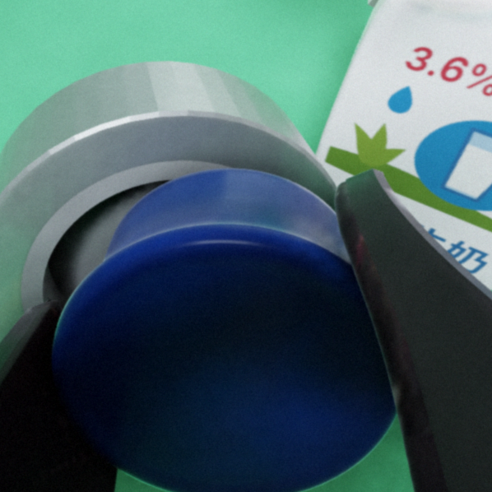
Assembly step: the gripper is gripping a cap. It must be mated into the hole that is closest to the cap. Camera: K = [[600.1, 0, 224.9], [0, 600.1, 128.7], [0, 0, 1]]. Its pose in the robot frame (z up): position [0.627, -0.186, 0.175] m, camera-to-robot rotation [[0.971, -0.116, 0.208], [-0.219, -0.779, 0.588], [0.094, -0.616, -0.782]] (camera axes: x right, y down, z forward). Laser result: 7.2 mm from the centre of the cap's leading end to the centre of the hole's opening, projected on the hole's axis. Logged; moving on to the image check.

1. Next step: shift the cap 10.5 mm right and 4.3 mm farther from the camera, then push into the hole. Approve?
Not yet. That move goes the wrong way. Tilt the cap's tail end 13.2 degrees right and 5.5 degrees farther from the camera, pivoting on its leading end. Move the cap 10.5 mm left and 4.3 mm farther from the camera. Then slide it straight in.

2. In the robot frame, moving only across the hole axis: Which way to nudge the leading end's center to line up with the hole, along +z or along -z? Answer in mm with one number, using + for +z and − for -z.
-5.5

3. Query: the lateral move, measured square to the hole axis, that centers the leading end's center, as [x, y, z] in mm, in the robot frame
[-9.6, -2.3, -5.5]

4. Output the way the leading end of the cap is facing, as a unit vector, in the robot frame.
[0.27, 0.84, -0.46]

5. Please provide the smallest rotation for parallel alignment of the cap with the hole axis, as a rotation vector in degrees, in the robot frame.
[3, 6, 13]
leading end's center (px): (232, 278)
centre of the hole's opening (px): (171, 285)
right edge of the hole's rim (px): (290, 253)
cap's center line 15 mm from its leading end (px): (229, 343)
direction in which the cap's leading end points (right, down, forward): [0.04, -0.40, 0.91]
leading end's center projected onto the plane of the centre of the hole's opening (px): (223, 252)
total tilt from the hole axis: 14.3 degrees
